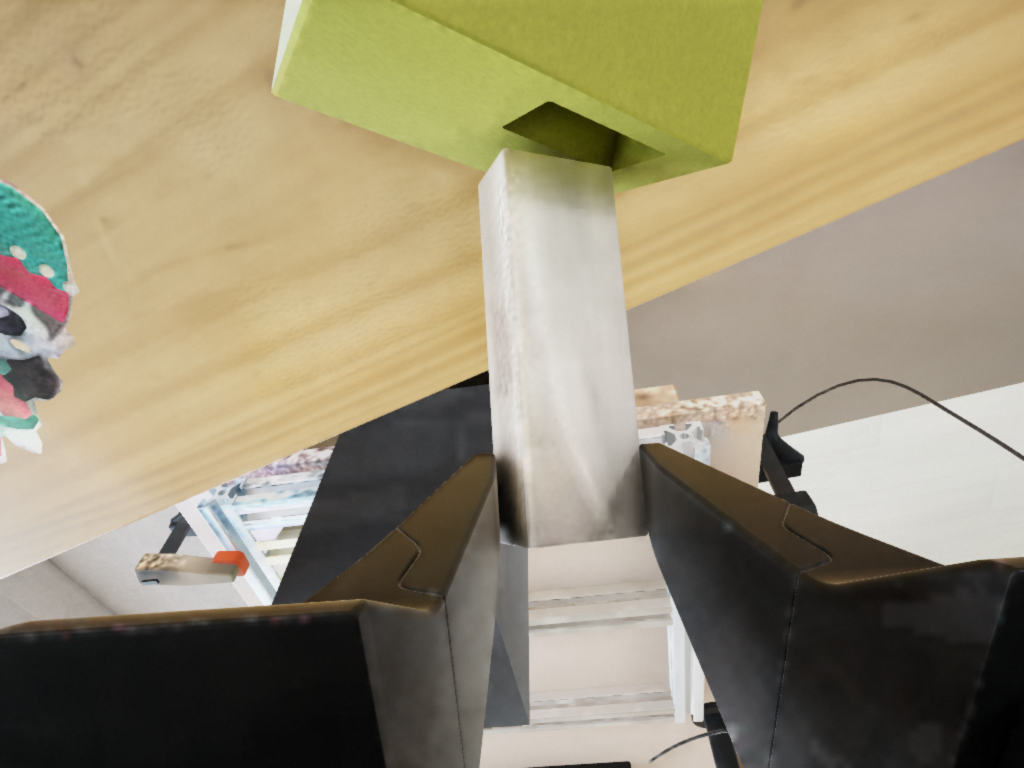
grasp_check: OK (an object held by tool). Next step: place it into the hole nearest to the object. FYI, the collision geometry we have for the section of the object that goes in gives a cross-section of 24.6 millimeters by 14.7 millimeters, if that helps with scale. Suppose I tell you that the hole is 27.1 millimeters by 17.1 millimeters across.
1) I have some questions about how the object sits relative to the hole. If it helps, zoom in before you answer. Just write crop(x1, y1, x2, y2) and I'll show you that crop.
crop(270, 60, 830, 620)
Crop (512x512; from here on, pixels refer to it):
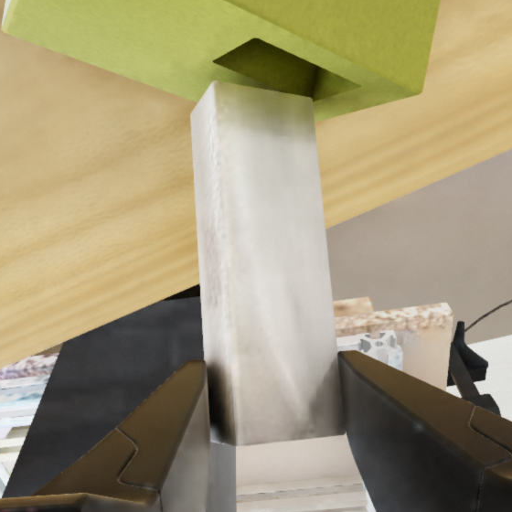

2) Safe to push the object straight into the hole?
No. Swing the object's back end 14° left and 12° farther from the camera, pivoting on its leading end. Turn it 7° clockwise, as seen from its back end. Shift the object 7 mm right and 11 mm closer to the camera. Then slide it straight in.

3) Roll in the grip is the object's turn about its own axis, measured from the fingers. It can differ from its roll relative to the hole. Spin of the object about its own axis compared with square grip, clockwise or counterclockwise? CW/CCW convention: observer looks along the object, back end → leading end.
clockwise

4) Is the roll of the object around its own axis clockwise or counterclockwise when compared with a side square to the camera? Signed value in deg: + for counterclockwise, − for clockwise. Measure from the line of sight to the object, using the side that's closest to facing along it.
-28
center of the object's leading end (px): (250, 105)
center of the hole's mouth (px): (286, 73)
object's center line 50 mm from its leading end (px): (267, 320)
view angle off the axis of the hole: 69°
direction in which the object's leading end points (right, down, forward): [-0.06, -0.98, 0.17]
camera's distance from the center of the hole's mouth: 12.0 cm
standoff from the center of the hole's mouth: 4 mm
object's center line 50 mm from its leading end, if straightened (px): (211, 318)
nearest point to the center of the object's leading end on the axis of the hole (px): (282, 93)
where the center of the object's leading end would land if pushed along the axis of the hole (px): (253, 87)
